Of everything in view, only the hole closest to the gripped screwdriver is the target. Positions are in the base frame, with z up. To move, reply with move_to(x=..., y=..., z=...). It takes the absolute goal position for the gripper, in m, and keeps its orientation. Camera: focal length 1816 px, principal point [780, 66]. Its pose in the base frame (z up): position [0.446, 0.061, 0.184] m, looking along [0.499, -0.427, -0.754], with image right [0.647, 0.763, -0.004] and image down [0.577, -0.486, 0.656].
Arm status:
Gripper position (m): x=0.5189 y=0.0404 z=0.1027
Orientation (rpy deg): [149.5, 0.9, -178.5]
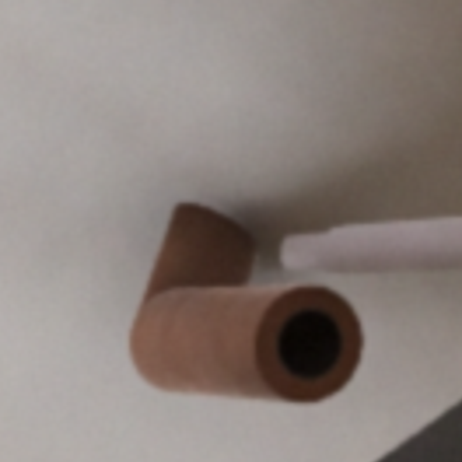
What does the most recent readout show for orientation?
[149.5, 0.9, -178.5]
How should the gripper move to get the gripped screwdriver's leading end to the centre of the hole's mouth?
move_to(x=0.5351, y=0.0234, z=0.0958)
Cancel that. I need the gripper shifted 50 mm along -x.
move_to(x=0.4689, y=0.0404, z=0.1027)
